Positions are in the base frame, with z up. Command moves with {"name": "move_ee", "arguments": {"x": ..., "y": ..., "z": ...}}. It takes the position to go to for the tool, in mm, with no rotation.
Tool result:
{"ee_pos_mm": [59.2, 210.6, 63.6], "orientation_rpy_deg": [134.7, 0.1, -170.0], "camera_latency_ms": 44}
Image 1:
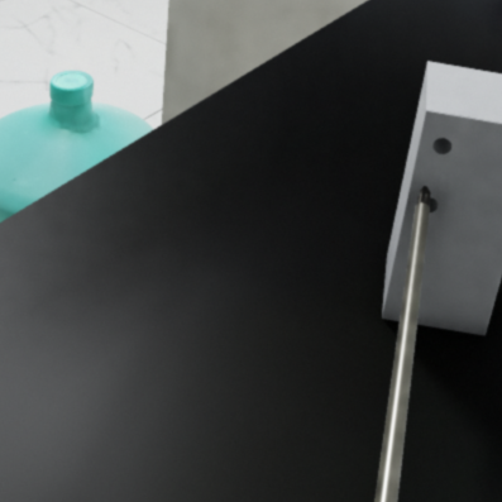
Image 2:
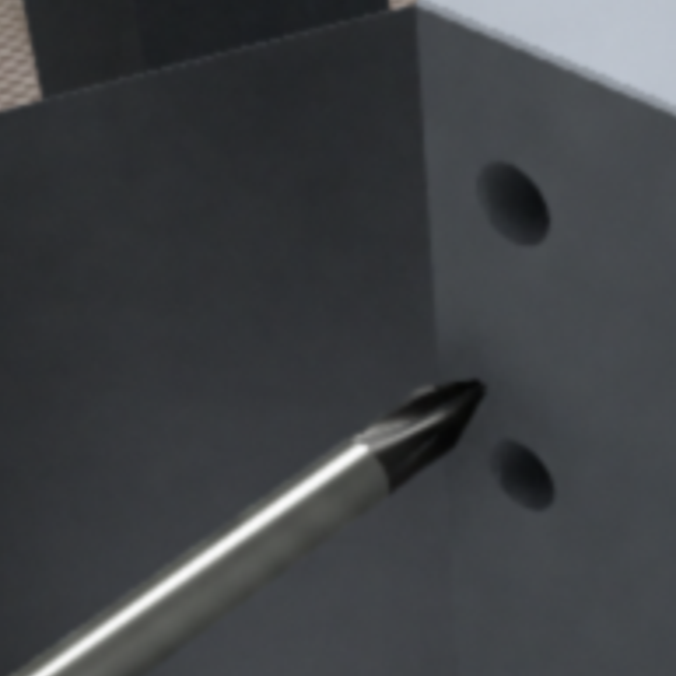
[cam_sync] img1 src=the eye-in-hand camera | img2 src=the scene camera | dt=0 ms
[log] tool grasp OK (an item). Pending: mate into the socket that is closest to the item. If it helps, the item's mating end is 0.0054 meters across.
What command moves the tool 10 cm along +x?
{"name": "move_ee", "arguments": {"x": 159.2, "y": 210.6, "z": 63.6}}
